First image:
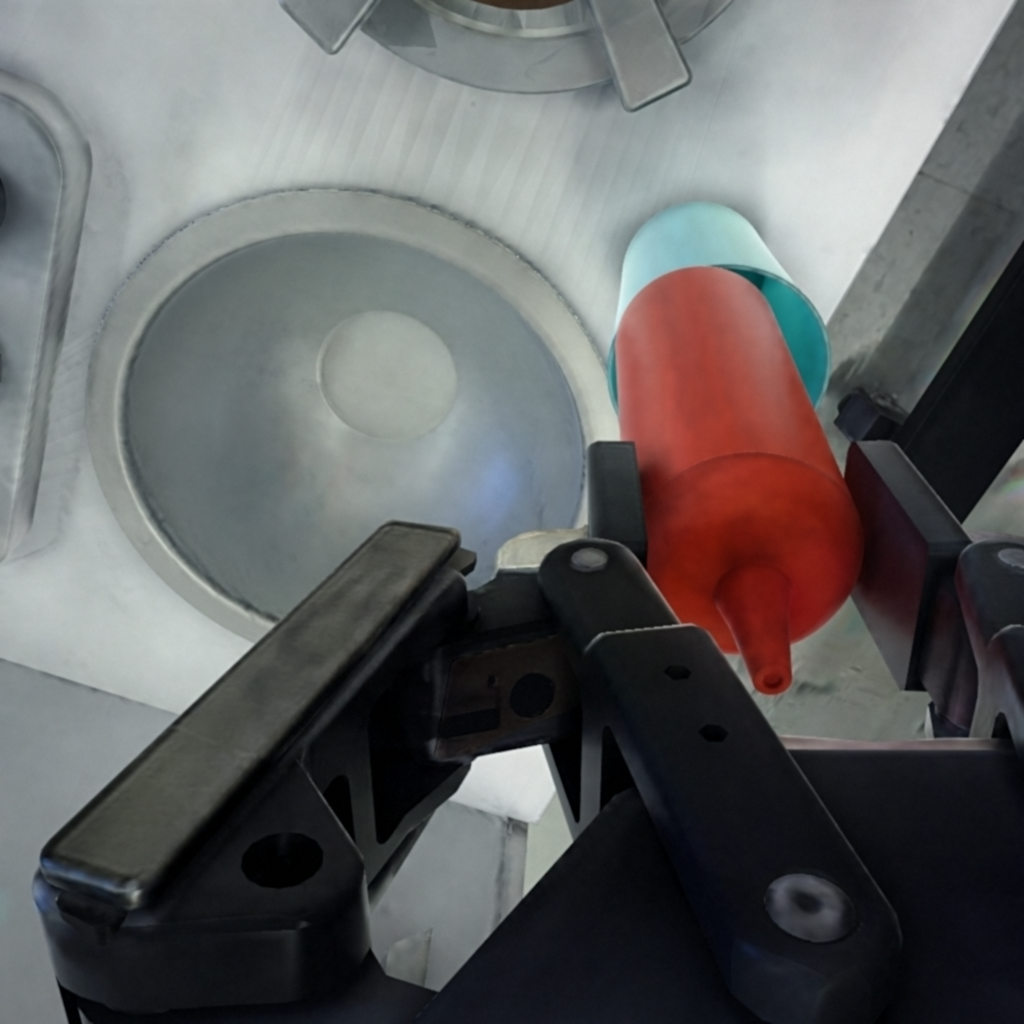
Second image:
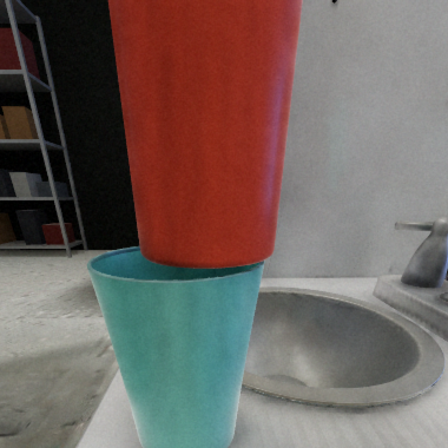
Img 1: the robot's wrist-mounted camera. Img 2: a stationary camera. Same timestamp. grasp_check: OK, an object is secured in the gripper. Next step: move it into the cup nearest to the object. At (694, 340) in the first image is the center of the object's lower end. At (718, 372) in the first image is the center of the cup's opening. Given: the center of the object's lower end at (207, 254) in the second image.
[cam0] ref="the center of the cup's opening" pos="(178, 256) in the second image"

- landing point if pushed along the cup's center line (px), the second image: (207, 260)
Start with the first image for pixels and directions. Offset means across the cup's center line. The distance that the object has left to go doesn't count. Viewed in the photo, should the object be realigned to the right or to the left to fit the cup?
Right
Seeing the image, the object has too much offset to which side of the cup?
The left
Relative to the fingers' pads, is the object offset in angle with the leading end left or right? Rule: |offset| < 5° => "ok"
ok
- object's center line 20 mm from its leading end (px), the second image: (206, 164)
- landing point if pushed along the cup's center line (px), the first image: (694, 337)
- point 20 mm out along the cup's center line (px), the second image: (173, 174)
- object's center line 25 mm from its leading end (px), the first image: (706, 389)
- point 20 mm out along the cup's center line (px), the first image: (727, 412)
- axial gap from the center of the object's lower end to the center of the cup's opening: 1.7 mm
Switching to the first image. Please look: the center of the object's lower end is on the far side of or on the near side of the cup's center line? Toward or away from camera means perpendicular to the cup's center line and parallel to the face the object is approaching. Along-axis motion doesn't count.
near side
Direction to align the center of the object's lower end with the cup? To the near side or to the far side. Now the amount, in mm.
9.4 mm to the far side
